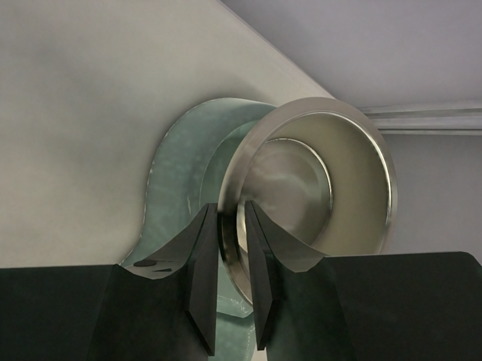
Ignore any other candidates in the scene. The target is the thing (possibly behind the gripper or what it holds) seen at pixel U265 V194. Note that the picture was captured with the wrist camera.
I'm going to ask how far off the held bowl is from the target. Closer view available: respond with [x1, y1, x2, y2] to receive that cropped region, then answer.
[100, 50, 380, 330]
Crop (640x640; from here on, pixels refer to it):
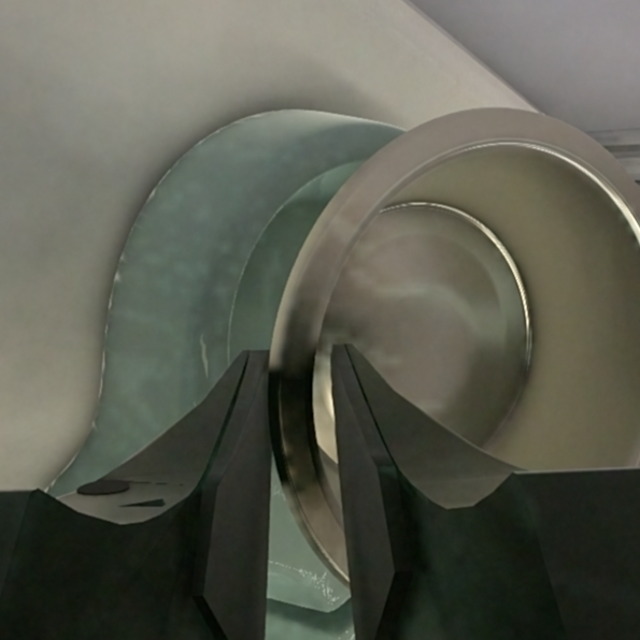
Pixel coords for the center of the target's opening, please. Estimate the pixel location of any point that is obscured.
(379, 329)
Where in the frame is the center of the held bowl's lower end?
(418, 348)
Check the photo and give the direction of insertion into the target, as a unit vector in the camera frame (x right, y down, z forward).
[-0.59, -0.16, 0.79]
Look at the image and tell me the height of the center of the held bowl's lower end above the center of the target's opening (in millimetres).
29.9 mm
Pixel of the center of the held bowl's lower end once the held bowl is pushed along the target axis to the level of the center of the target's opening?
(359, 329)
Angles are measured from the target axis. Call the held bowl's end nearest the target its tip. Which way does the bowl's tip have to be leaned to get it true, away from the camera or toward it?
Toward
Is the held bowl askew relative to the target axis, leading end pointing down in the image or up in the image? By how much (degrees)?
down, 1.8°
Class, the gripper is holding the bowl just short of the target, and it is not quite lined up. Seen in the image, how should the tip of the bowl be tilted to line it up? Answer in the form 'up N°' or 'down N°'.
up 1.8°
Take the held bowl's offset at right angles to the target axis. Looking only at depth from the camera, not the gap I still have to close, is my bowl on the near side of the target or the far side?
It's on the near side.
